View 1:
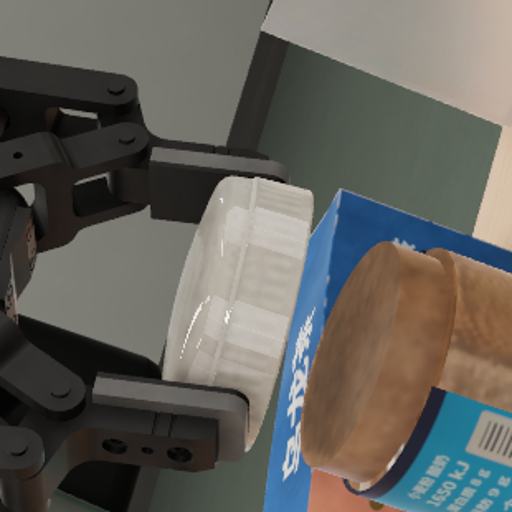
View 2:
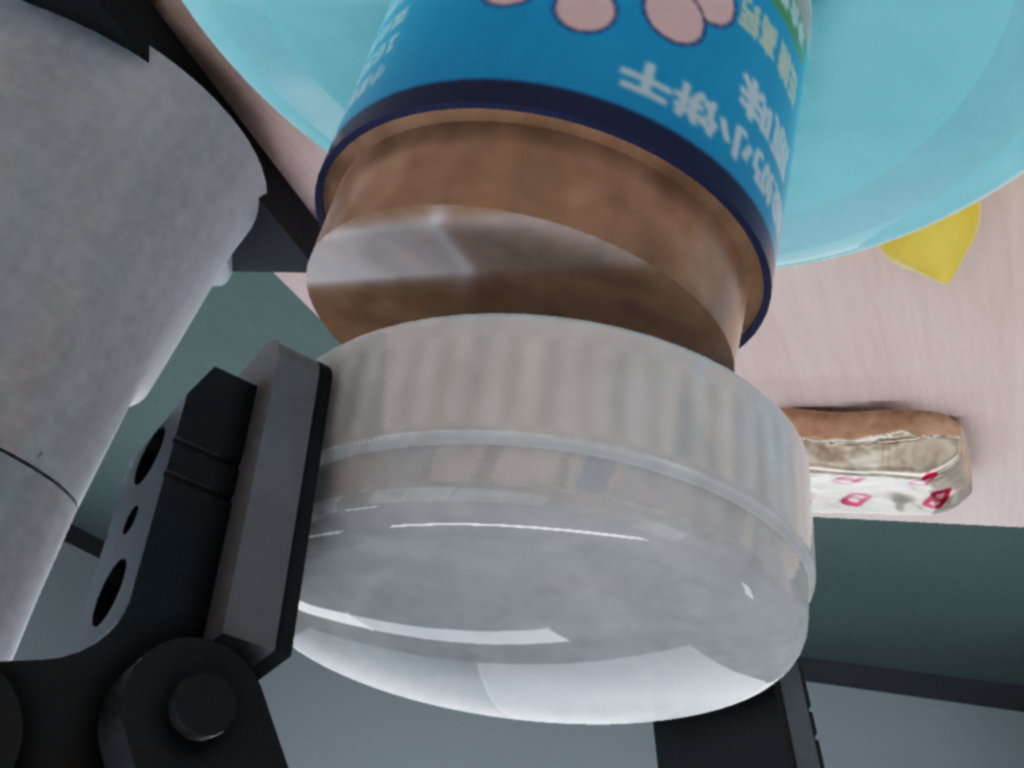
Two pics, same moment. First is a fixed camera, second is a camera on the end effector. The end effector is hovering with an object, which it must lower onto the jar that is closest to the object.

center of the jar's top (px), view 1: [348, 353]
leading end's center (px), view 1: [279, 321]
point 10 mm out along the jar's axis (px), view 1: [313, 341]
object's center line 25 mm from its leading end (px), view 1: [186, 298]
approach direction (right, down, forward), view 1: [0.91, 0.33, 0.26]
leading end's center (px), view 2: [537, 473]
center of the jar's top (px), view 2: [515, 343]
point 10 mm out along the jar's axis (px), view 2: [497, 404]
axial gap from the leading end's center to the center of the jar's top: 19 mm
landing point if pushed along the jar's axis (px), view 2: [568, 355]
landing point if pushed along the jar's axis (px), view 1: [343, 343]
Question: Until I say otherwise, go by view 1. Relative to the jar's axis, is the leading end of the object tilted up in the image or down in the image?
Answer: up
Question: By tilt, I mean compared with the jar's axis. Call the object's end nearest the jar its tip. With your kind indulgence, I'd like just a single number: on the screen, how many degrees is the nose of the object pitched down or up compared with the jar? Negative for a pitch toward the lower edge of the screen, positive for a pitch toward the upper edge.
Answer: +5.3°
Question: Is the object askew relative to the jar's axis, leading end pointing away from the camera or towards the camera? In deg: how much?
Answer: towards, 9.1 deg
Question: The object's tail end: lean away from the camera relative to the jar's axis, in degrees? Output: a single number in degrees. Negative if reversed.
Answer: +9.1
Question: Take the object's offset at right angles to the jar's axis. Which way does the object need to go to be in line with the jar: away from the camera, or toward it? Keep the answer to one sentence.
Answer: It needs to go toward the camera.
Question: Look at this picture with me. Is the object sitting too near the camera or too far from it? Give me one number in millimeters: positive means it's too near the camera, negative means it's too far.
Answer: -8 mm
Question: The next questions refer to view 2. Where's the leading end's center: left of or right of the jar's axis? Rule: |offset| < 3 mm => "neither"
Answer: right
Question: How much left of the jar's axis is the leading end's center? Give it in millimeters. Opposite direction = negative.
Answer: -8
